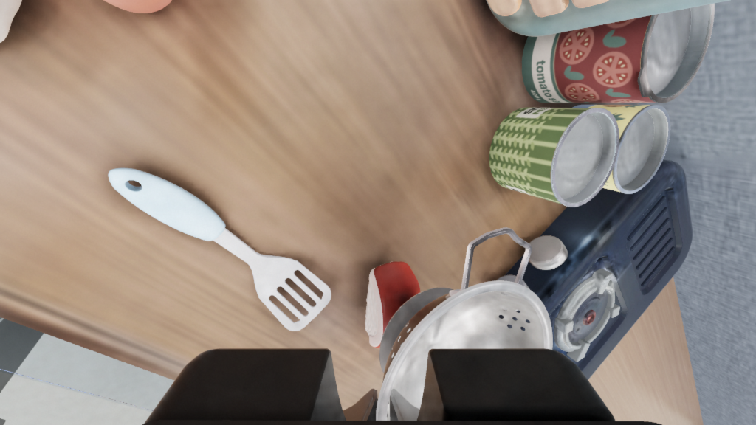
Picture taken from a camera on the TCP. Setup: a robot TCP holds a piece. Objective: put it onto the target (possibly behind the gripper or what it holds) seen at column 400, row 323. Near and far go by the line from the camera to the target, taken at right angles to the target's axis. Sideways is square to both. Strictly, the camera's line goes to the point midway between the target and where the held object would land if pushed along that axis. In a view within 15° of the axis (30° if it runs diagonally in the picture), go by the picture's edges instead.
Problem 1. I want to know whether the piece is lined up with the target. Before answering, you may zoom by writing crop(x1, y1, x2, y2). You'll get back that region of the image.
crop(390, 270, 530, 410)
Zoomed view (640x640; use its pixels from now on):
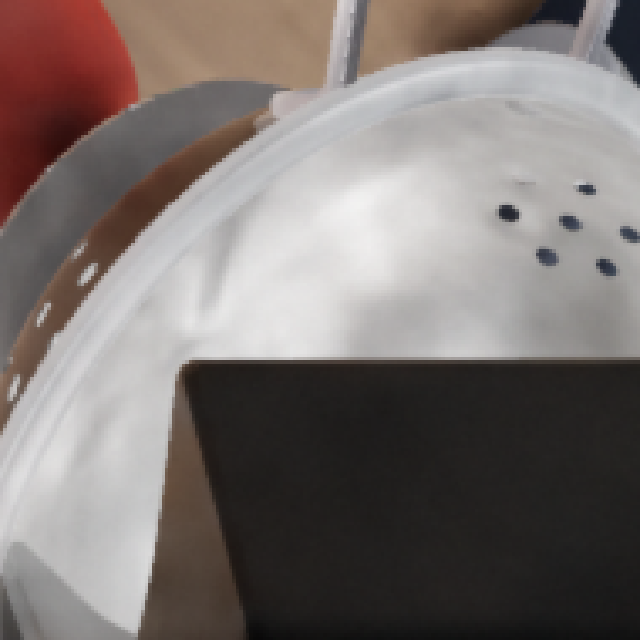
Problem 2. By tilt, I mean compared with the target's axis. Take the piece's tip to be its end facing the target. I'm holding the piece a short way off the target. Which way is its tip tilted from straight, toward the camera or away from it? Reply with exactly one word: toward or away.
away
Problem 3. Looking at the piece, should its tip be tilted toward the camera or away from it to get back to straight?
toward
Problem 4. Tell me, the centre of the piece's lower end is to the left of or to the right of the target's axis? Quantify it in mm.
6.5 mm right
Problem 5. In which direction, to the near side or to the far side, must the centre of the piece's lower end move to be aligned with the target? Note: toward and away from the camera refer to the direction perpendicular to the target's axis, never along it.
Far side
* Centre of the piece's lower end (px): (175, 311)
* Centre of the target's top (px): (49, 244)
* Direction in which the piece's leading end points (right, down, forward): [-0.42, -0.20, 0.88]
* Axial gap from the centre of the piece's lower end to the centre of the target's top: 22.9 mm
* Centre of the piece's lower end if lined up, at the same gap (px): (142, 357)
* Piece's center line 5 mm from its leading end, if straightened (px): (199, 338)
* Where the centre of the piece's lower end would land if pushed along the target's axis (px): (78, 202)
